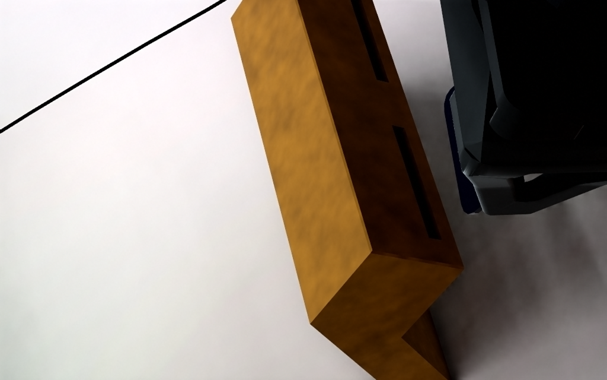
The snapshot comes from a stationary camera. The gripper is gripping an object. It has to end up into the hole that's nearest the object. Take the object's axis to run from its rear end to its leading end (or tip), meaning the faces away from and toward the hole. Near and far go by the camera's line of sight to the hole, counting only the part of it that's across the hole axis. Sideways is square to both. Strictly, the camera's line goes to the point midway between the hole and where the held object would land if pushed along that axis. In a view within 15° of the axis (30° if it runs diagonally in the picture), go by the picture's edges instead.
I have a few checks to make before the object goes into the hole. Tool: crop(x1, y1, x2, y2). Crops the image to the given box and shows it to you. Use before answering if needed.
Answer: crop(320, 50, 540, 270)
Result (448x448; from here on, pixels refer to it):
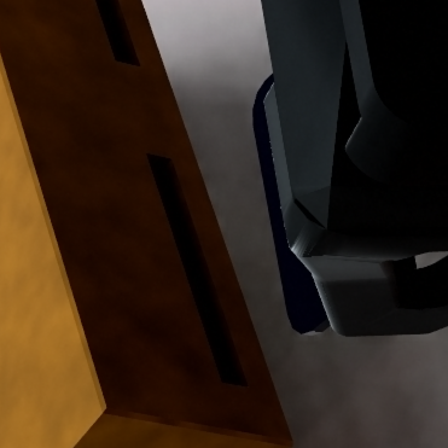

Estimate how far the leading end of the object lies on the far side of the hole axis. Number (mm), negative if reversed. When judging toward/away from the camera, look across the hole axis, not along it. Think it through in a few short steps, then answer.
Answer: Leading end at (275, 219), hole at (196, 267)
Gap along the axis ≈ 10.9 mm
Pushed straight in, it lands at (234, 266)
Its miss has a component of 25.1 px to the far side
Scale that way ≈ 3.89 px/mm
Offset = 25.1 / 3.89 = 6.5 mm
Answer: 6.5

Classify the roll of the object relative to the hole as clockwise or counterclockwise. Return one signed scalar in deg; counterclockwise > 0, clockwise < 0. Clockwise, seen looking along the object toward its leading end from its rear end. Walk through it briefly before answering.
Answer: Across its leading end, its midline runs from (254, 107) to (296, 336)
Matched to the hole, that would run from (256, 107) to (293, 335)
So it's rolled about 1° counterclockwise
Answer: 1

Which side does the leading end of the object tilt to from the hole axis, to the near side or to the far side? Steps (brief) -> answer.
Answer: Leading end at (275, 219)
10 mm back along its center line: (311, 187)
If it were straight, that would be at (313, 175)
The difference has a component of 8.7 px to the near side
At about 3.76 px/mm, that's 8.7 / 3.76 = 2.3 mm
Its rear end leans asin(2.3 / 10) = 13° that way, so its leading end points to the far side
Answer: far side

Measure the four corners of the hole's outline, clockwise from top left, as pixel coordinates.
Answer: (146, 153), (171, 159), (248, 387), (222, 382)

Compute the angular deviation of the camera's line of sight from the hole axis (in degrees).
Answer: 55
